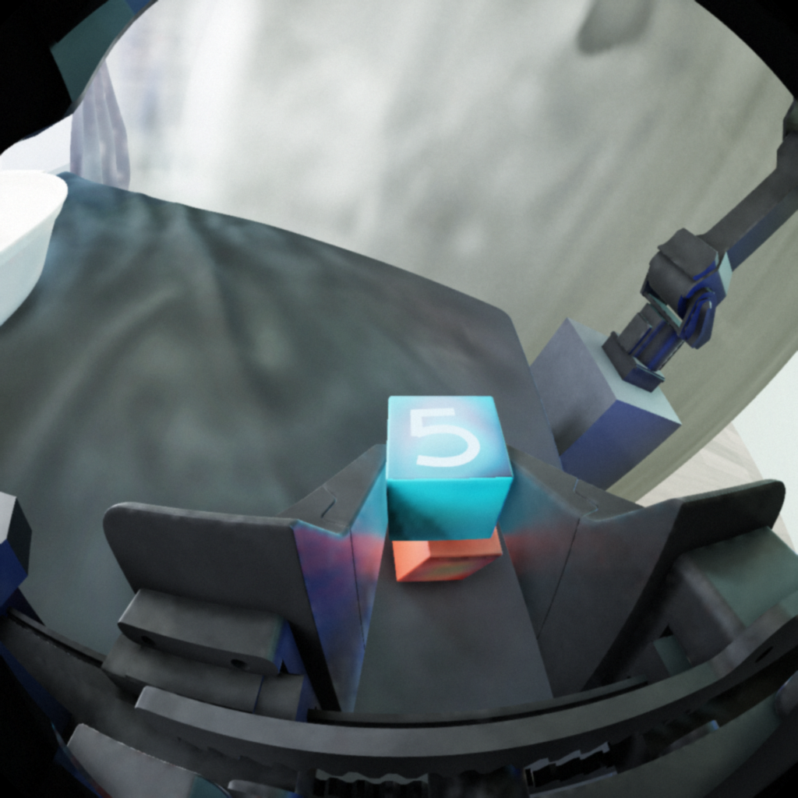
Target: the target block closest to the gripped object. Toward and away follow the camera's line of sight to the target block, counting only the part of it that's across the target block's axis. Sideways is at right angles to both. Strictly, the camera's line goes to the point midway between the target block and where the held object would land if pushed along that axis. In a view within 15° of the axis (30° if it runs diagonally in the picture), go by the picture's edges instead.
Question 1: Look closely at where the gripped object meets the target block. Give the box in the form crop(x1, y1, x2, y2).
crop(250, 360, 570, 680)
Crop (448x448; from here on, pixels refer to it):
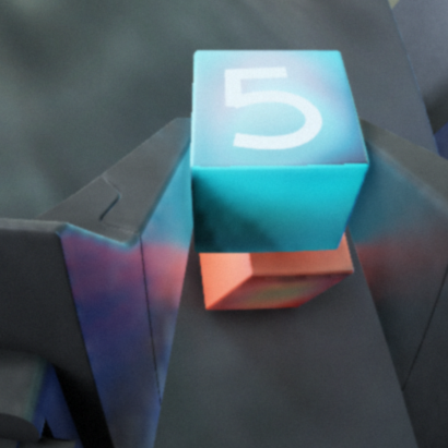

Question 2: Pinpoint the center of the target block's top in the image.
(295, 220)

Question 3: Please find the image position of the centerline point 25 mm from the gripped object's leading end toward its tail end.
(272, 119)

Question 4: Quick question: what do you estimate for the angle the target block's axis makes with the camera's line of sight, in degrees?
40°

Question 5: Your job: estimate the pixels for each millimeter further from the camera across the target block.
3.0

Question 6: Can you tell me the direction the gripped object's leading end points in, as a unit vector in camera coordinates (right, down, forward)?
[0.00, 0.76, 0.65]

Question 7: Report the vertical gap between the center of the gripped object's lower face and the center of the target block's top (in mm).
12.7 mm

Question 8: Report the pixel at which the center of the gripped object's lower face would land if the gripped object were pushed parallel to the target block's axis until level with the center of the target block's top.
(240, 219)

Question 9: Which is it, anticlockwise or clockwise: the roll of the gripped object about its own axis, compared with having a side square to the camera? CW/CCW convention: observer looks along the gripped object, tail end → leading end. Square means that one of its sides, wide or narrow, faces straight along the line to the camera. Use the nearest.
Anticlockwise

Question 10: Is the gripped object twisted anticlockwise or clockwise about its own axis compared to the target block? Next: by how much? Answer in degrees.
Clockwise, 8°

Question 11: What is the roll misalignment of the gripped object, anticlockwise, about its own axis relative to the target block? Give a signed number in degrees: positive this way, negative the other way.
-8

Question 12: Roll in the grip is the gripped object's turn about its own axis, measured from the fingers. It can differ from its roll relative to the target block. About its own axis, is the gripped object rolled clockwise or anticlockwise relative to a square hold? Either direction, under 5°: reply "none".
none

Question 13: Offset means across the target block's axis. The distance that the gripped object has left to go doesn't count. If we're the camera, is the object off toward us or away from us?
toward us

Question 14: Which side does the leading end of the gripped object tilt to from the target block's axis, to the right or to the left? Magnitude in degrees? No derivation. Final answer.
Right, 19°

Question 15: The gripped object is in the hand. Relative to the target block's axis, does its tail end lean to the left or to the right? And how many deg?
Left, 19°

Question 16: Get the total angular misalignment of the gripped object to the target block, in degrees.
22°
